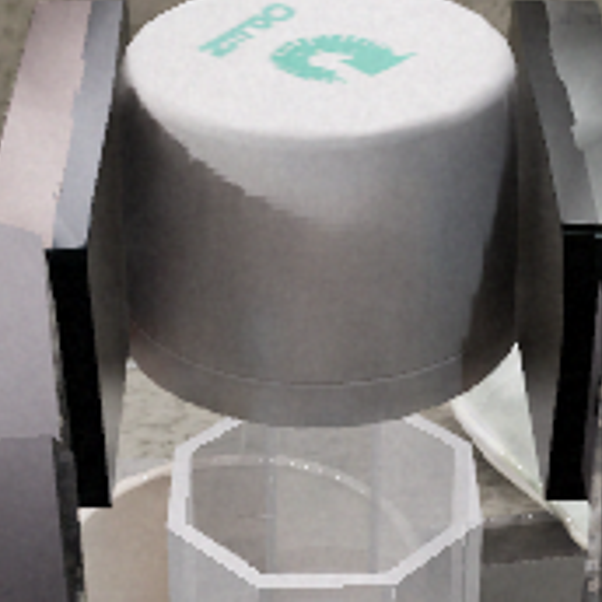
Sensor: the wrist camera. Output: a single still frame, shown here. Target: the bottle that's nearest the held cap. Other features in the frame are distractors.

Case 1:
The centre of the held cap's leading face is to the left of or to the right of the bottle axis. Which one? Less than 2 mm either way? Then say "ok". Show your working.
Bottom at (320, 309), bottle at (324, 484)
Gap along the axis ≈ 15.4 mm
Pushed straight on, it lands at (320, 466)
Its miss has a component of 4.1 px to the left
Scale that way ≈ 12.0 px/mm
Offset = 4.1 / 12.0 = 0.3 mm
=> ok
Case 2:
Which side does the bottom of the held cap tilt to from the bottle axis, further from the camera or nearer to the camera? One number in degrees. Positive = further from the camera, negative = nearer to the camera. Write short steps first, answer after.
If it were straight, the held cap would be seen about 58° from end-on
It's seen about 57° from end-on
Its upper end leans 58 - 57 = 1° nearer to the camera, so its bottom points further from the camera
=> +1
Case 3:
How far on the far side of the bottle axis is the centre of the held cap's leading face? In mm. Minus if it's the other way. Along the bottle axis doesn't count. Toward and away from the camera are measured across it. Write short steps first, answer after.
Bottom at (320, 309), bottle at (324, 484)
Gap along the axis ≈ 15.4 mm
Pushed straight on, it lands at (320, 466)
Its miss has a component of 18.5 px further from the camera
Scale that way ≈ 7.41 px/mm
Offset = 18.5 / 7.41 = 2.5 mm
=> +2.5
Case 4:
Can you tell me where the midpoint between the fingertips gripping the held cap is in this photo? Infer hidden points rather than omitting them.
(319, 104)
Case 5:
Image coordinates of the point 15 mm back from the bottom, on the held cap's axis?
(319, 144)
